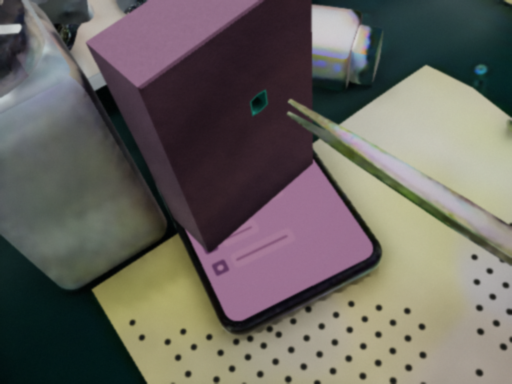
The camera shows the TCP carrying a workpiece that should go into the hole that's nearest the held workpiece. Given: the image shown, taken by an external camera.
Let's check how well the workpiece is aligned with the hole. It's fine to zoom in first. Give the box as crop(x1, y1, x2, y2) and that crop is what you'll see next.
crop(220, 40, 390, 210)
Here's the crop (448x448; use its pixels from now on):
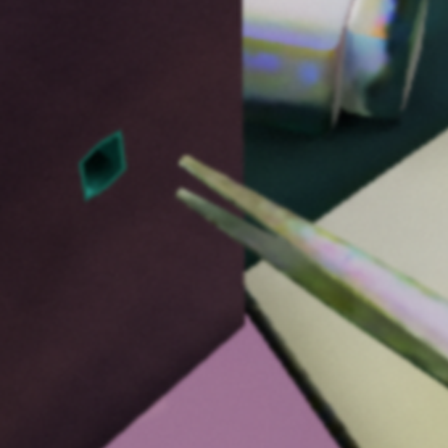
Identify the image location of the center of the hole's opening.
(102, 165)
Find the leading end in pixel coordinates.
(180, 175)
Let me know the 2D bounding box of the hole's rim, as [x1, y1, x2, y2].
[82, 135, 122, 196]
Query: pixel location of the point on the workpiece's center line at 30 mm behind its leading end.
(375, 298)
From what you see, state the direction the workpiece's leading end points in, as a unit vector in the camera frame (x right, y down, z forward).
[-0.74, -0.54, 0.39]
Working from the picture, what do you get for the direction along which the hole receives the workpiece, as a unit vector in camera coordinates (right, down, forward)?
[-0.68, -0.59, 0.43]
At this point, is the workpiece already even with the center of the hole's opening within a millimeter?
no
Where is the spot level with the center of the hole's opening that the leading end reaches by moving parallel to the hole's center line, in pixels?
(113, 125)
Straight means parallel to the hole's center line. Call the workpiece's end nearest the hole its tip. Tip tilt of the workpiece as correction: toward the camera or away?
As correction, the tip should be tilted 3° away from the camera.
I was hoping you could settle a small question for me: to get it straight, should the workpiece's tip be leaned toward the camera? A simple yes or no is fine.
No
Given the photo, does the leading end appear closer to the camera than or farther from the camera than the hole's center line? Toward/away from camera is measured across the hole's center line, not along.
closer
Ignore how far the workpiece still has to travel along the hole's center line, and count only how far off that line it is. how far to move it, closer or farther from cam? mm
farther, 3.9 mm
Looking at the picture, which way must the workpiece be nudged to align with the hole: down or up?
Down
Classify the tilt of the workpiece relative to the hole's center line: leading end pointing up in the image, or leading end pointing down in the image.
down
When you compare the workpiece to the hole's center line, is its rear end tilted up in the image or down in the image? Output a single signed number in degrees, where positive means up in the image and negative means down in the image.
4
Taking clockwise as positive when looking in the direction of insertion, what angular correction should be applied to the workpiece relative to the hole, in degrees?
-12°
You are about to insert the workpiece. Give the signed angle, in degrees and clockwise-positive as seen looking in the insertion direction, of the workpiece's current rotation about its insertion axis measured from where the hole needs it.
+12°
